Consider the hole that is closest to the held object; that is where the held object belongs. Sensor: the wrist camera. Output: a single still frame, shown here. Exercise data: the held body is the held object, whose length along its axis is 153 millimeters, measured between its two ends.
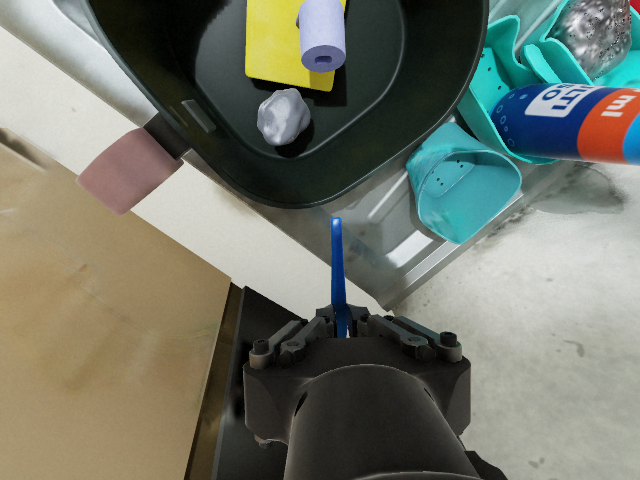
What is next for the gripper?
Tilt the held object's rear end 5.0° to the near side, pivoting on its leading end. Move the held object 4 mm left and 4 mm to the near side. Then push it straight in.
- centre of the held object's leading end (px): [335, 217]
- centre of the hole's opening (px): [323, 59]
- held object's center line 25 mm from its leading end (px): [337, 248]
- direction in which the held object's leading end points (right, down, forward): [-0.05, -0.99, -0.12]
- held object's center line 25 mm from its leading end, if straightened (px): [337, 248]
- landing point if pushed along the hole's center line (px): [328, 62]
